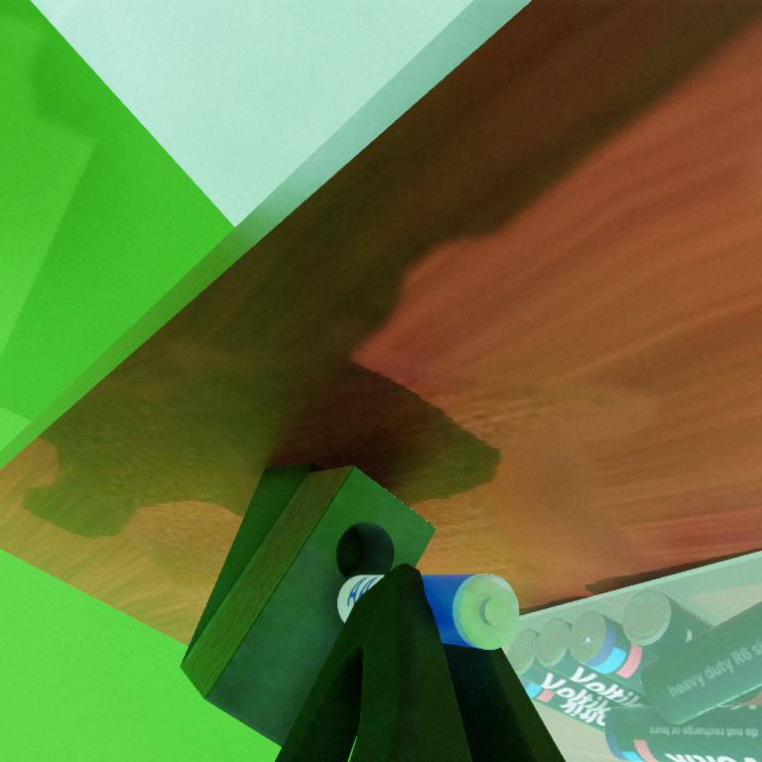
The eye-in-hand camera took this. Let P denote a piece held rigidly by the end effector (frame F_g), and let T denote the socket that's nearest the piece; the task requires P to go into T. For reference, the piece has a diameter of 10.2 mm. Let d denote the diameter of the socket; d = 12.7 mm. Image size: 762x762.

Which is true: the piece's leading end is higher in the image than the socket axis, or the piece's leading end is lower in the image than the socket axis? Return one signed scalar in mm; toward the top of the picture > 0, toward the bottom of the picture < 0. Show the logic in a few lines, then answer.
Leading end at [360, 602], socket at [365, 553]
Gap along the axis ≈ 3.0 mm
Pushed straight in, it lands at [355, 600]
Its miss has a component of 48.1 px toward the bottom of the picture
Scale that way ≈ 5.15 px/mm
Offset = 48.1 / 5.15 = 9.3 mm
Final answer: -9.3
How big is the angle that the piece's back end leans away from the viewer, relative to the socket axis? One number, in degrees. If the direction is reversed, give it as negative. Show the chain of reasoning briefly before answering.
If it were straight, the piece would be seen about 23° from end-on
It's seen about 25° from end-on
Its back end leans 25 - 23 = 2° away from the viewer, so its leading end points toward the viewer
Final answer: +2
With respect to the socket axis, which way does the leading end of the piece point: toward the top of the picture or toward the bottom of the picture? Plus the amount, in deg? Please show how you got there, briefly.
Leading end at [360, 602]
30 mm back along its center line: [439, 607]
If it were straight, that would be at [431, 623]
The difference has a component of 16.8 px toward the top of the picture
At about 6.6 px/mm, that's 16.8 / 6.6 = 2.5 mm
Its back end leans asin(2.5 / 30) = 5° that way, so its leading end points toward the bottom of the picture
Final answer: 5 deg down
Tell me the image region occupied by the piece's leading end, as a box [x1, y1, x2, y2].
[336, 575, 384, 630]
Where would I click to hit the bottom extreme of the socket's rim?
[359, 586]
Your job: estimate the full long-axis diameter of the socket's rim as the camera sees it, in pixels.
65
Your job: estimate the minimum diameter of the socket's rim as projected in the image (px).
58
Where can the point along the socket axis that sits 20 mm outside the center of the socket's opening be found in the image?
[408, 559]
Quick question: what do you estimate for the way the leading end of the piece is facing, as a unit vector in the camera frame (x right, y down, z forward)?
[-0.44, 0.24, 0.86]
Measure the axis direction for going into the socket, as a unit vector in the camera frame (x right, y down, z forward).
[-0.40, 0.17, 0.90]
